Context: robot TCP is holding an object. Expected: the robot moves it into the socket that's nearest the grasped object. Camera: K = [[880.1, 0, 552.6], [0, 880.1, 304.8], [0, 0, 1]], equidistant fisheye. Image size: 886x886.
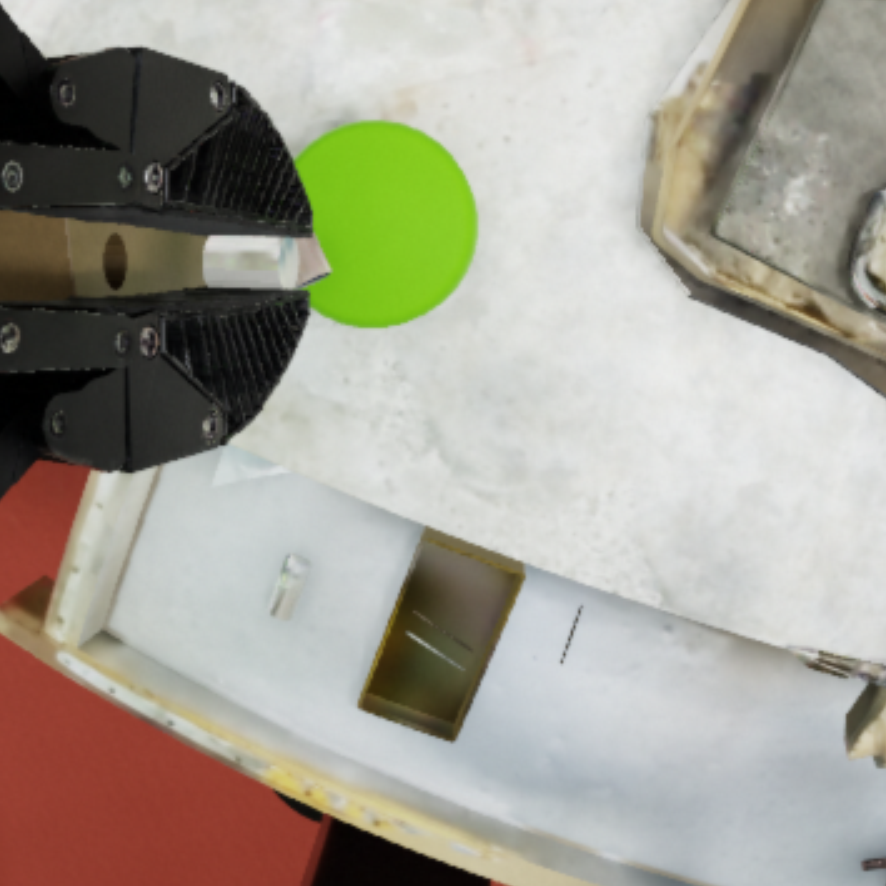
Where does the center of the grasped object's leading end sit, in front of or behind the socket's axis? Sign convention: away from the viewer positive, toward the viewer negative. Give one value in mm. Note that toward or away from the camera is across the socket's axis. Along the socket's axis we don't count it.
-2.5
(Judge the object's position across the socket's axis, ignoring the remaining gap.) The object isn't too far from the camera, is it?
No, it isn't.
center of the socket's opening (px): (115,261)
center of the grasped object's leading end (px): (213,262)
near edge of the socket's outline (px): (103,262)
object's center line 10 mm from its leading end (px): (252,262)
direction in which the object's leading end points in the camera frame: [-1.00, -0.03, 0.07]
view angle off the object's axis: 64.0°
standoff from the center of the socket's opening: 26.4 mm
